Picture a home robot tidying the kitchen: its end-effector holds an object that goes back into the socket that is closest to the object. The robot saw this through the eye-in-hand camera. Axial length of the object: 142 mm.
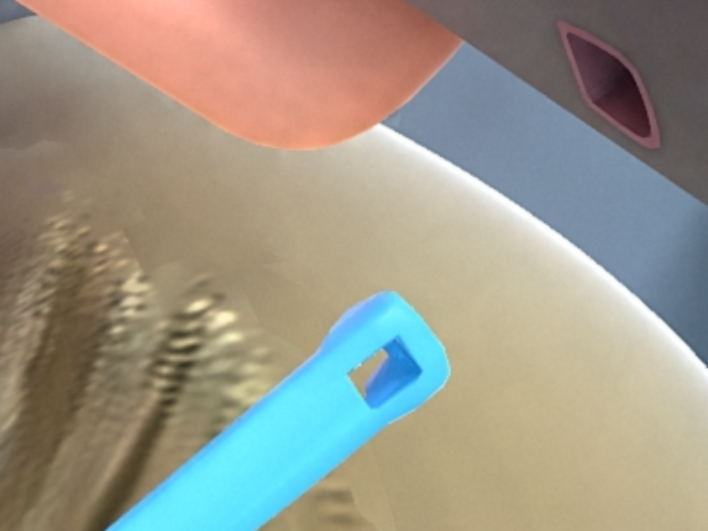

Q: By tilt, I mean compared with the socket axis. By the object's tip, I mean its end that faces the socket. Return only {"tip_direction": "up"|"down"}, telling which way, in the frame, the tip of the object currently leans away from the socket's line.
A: {"tip_direction": "up"}
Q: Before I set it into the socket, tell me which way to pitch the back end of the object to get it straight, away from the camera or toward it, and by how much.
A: Away from the camera by 7°
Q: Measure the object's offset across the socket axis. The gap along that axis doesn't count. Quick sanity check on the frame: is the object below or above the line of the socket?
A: Below
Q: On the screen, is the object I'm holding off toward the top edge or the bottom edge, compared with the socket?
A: bottom
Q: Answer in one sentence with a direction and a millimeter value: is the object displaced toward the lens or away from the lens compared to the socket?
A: It is displaced 9.4 mm toward the lens.
